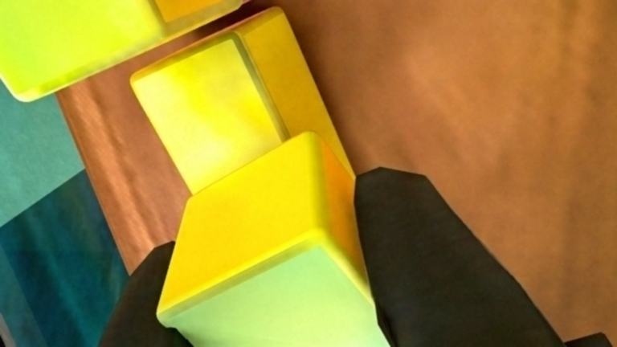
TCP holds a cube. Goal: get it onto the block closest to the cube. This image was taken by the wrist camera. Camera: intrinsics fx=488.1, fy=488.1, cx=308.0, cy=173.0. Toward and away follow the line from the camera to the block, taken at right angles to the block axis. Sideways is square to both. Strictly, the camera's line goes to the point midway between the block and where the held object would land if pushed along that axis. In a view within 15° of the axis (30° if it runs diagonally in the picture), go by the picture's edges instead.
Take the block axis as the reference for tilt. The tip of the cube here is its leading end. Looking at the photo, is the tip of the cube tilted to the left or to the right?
To the left.
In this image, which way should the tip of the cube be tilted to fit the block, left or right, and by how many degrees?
Right, 17 degrees
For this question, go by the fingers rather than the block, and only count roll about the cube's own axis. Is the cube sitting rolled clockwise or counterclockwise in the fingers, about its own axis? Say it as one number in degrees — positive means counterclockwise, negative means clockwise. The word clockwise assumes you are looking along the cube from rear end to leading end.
8
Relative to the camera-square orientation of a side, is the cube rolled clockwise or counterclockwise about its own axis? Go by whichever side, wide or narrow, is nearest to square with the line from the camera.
Counterclockwise
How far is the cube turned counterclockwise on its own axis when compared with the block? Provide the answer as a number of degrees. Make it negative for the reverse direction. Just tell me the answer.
7
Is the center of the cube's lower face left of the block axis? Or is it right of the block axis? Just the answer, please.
Right
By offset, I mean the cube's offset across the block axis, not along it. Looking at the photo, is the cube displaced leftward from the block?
No
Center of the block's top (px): (244, 184)
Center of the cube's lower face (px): (290, 213)
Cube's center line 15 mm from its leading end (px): (290, 268)
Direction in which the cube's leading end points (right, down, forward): [-0.03, -0.56, 0.83]
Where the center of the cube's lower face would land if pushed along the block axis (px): (301, 193)
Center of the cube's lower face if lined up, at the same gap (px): (229, 204)
